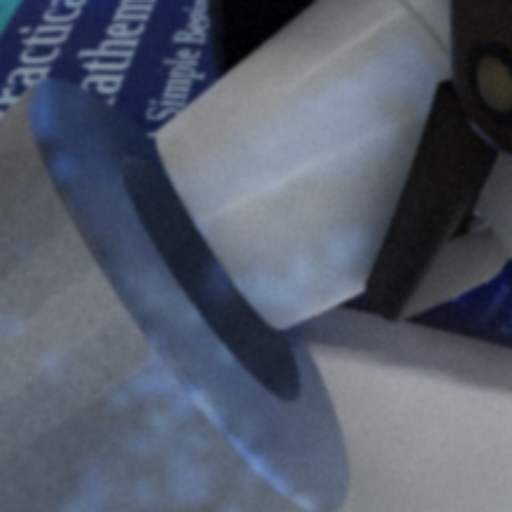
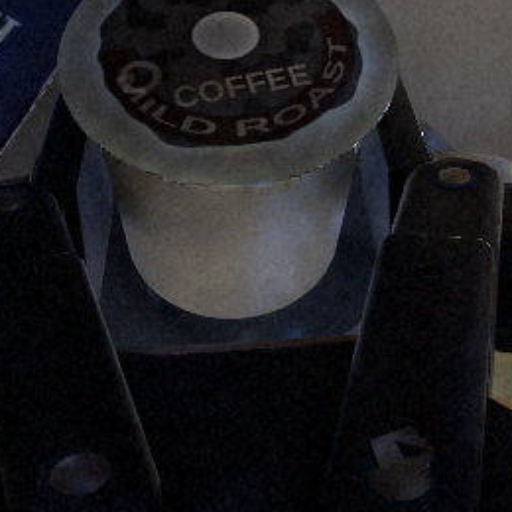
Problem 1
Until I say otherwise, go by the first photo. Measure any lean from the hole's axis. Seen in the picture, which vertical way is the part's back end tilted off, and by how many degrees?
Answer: Down, 4°
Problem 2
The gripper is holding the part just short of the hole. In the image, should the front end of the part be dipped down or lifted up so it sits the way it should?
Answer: down
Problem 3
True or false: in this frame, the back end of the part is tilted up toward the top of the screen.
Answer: False
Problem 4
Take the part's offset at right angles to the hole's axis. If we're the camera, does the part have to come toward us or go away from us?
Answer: toward us
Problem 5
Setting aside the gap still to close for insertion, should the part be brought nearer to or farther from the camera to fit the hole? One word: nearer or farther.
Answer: nearer
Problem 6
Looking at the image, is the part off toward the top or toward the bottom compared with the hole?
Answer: It's off toward the top of the image.
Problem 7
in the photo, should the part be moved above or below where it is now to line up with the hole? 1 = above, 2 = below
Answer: 2
